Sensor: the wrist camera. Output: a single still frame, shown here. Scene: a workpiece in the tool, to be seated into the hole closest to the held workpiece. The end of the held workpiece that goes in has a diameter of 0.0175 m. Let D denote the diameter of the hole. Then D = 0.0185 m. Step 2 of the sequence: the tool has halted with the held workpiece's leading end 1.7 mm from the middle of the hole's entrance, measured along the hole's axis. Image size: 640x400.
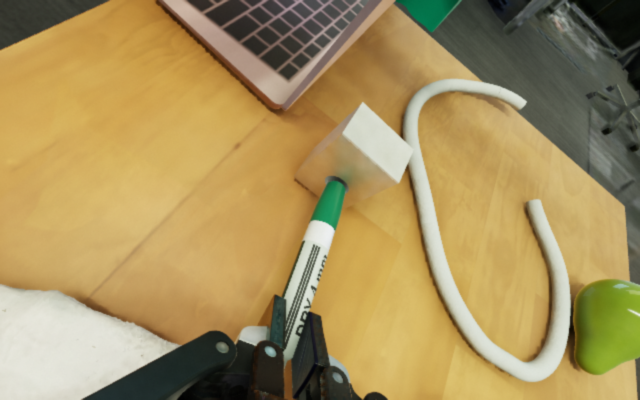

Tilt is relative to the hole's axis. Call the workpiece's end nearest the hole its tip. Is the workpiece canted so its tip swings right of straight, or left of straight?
Left

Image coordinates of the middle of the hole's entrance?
(336, 185)

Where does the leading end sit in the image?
(336, 185)

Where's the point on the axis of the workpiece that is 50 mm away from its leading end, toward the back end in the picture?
(312, 249)

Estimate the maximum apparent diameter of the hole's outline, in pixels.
26 px

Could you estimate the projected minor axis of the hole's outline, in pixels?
15 px

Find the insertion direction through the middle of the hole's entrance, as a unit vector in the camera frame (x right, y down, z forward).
[0.45, -0.74, 0.50]

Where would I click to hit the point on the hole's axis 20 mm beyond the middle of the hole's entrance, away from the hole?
(324, 206)

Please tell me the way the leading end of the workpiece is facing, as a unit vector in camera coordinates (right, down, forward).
[0.32, -0.80, 0.50]

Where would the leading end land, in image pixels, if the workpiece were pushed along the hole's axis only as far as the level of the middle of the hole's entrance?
(337, 184)
